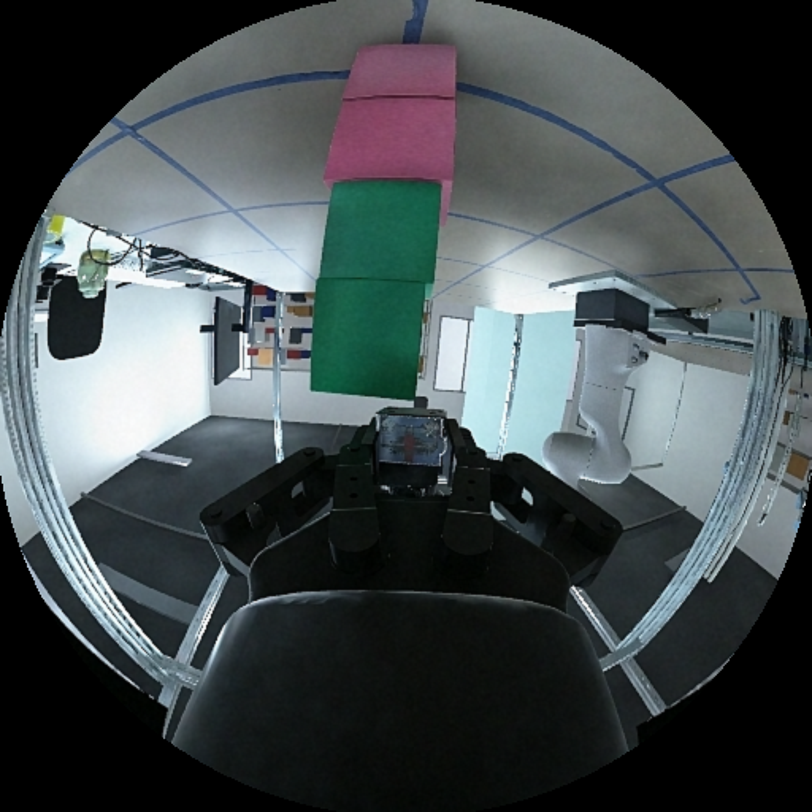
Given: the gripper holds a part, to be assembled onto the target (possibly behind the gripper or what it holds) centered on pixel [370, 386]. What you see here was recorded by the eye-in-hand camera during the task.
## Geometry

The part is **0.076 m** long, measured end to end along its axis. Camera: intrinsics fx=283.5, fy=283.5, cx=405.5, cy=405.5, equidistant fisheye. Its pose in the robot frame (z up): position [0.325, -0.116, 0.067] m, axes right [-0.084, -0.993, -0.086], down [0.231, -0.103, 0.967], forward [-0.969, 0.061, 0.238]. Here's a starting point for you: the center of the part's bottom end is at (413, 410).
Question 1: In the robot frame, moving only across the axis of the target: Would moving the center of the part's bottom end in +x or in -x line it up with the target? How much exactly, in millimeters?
Unclear from this view: somewhere between 8.0 mm -x and 6.0 mm +x. A closer look or another angle would help.
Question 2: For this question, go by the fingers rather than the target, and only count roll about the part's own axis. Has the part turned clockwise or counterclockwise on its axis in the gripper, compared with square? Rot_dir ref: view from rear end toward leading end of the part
counterclockwise
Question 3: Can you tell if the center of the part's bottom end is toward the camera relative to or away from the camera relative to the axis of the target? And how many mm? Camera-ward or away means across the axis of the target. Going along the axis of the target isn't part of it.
Can't tell exactly from this view: somewhere between 17.0 mm toward and 1.0 mm away. A closer look or another angle would help.
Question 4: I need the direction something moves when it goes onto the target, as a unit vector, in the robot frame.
[0.00, 0.00, -1.00]
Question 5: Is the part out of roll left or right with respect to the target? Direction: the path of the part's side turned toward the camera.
left
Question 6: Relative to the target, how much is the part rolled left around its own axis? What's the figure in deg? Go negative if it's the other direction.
6
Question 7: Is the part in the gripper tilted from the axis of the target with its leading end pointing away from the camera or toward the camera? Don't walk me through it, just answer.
away
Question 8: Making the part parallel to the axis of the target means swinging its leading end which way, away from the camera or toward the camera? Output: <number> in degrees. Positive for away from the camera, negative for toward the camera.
-7
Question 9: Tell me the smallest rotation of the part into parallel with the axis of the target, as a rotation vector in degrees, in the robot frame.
[-3, -7, 0]
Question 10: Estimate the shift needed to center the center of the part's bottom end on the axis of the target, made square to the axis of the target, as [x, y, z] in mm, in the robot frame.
[0.8, 22.9, 0.0]
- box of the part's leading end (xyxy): [373, 406, 447, 416]
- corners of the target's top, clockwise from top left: (308, 391), (339, 376), (417, 383), (415, 401)
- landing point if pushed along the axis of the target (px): (415, 390)
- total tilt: 7°
